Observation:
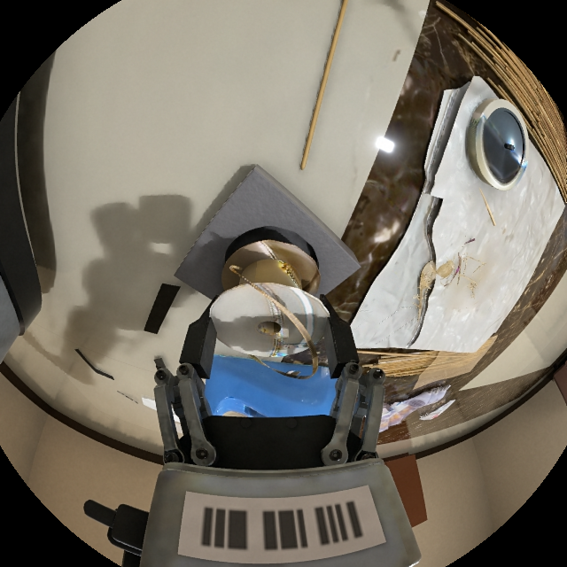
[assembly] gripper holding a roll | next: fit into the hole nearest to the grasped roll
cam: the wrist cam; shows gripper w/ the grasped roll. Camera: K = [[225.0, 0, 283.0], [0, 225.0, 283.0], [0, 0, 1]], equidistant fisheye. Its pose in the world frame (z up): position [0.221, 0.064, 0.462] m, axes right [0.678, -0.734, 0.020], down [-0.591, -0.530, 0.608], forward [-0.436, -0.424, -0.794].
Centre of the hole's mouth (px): (270, 271)
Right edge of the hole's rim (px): (318, 273)
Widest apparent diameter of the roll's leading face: 99 px
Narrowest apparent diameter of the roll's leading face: 74 px
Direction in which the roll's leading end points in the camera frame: [-0.02, -0.68, 0.74]
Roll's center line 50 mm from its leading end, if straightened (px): (269, 332)
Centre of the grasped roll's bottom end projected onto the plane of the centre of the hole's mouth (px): (271, 271)
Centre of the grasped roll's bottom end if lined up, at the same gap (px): (270, 282)
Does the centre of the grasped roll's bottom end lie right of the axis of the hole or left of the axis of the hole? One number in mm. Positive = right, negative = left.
0.8
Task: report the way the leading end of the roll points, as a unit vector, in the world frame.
[0.06, 0.06, -1.00]
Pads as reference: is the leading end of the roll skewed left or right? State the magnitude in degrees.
0°
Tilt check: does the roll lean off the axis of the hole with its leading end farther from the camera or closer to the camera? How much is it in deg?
Closer, 5°
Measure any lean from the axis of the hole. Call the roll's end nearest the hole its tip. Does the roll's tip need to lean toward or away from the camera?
It needs to lean away from the camera.
